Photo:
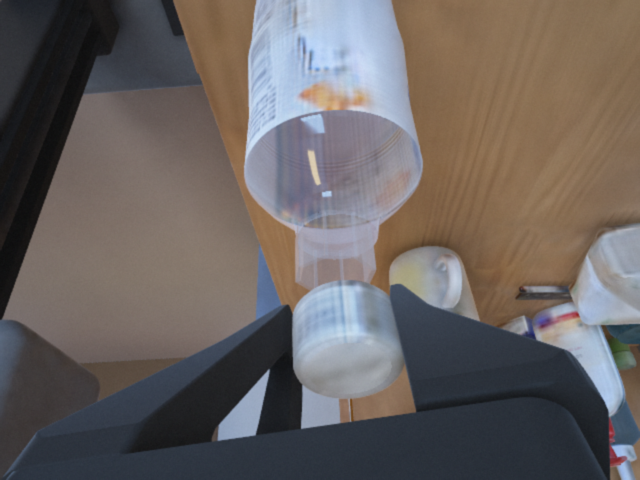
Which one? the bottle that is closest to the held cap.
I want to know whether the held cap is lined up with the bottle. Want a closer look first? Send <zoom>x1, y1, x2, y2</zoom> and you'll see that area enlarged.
<zoom>230, 210, 450, 430</zoom>
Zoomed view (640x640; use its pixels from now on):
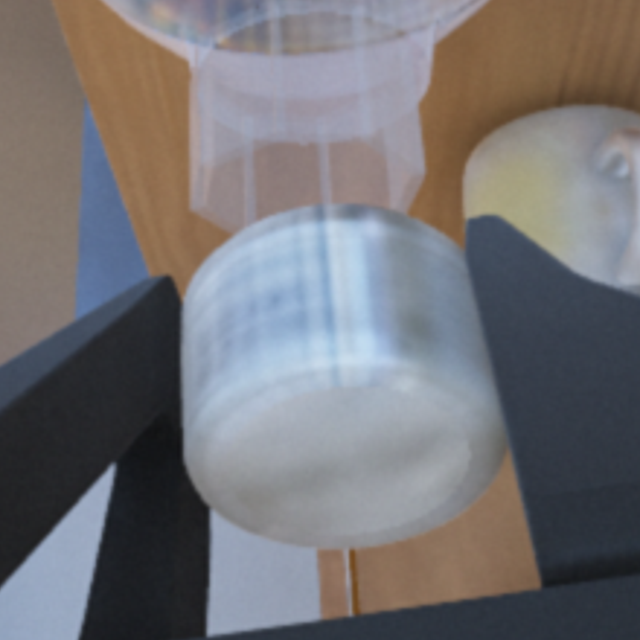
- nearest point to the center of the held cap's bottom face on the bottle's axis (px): [311, 288]
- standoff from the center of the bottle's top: 10.6 mm
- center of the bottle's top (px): [306, 192]
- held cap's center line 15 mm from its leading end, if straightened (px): [342, 448]
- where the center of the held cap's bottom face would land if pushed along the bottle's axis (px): [326, 204]
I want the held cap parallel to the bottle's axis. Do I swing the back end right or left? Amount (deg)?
left, 1°
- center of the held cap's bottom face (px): [332, 299]
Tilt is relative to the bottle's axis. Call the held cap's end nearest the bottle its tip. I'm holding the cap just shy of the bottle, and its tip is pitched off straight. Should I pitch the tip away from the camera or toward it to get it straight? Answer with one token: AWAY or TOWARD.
TOWARD
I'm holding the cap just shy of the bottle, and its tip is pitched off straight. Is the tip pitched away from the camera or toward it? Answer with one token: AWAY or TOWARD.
AWAY
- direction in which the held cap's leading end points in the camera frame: [-0.03, -0.63, 0.77]
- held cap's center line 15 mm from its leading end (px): [344, 424]
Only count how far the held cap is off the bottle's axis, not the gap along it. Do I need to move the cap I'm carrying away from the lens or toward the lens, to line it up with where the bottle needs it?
I need to move it toward the lens.
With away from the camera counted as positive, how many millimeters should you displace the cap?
-2.7 mm
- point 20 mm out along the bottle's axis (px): [317, 381]
